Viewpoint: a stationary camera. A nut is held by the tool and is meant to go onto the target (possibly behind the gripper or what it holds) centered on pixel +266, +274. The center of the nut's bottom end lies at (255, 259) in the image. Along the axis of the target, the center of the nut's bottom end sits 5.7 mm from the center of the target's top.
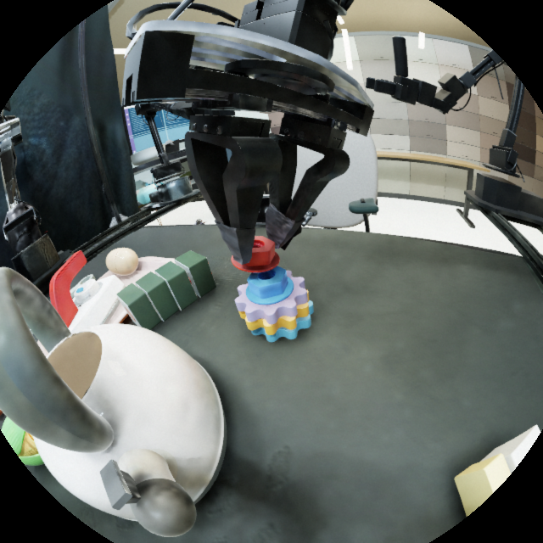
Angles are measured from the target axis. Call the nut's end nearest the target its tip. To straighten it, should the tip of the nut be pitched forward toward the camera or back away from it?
The tip should be pitched forward toward the camera.
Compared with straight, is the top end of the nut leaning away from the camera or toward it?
Toward
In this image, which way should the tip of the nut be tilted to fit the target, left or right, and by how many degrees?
Right, 12 degrees
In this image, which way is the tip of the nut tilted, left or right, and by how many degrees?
Left, 12 degrees
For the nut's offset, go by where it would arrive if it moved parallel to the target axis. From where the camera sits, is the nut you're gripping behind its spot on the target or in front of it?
Behind
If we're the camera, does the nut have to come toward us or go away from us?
toward us
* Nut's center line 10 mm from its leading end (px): (255, 247)
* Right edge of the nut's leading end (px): (279, 258)
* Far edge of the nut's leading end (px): (253, 248)
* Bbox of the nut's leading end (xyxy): [231, 248, 279, 273]
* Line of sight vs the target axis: 57°
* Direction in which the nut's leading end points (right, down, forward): [-0.05, 0.83, 0.56]
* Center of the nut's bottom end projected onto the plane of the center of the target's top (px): (257, 266)
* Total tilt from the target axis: 12°
